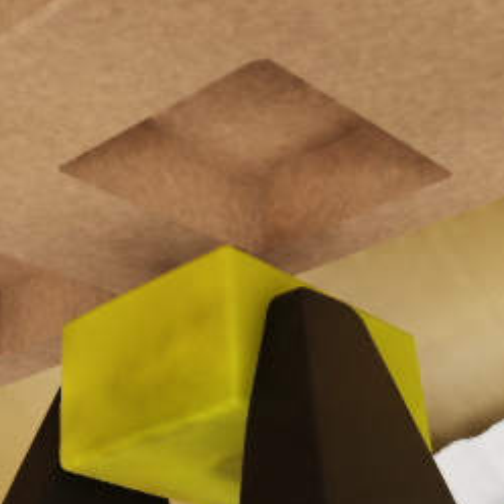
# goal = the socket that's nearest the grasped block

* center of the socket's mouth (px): [259, 171]
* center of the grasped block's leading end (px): [239, 326]
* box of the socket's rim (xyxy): [50, 55, 458, 255]
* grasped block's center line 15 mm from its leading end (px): [240, 451]
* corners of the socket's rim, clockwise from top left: [50, 168], [263, 55], [458, 174], [256, 255]
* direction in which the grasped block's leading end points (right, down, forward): [0.01, -0.88, 0.48]
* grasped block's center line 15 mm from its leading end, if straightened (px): [248, 454]
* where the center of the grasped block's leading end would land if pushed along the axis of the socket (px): [233, 233]
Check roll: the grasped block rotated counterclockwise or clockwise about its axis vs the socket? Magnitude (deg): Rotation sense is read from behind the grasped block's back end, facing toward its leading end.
counterclockwise, 3 degrees
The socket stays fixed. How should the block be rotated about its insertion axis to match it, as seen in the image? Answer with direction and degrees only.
clockwise 3 degrees
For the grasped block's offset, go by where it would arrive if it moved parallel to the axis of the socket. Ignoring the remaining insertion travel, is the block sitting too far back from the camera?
Yes.
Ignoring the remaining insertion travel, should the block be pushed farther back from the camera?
No.
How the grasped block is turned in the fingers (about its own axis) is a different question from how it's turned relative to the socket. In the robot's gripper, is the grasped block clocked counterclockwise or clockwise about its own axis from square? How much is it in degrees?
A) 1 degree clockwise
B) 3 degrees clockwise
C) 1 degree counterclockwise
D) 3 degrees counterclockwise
D
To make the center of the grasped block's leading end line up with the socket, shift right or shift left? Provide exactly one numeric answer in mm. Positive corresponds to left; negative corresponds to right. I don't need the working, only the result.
-3
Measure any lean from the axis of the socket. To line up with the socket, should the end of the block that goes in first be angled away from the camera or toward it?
toward
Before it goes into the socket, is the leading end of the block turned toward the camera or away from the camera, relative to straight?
away
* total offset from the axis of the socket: 16 mm
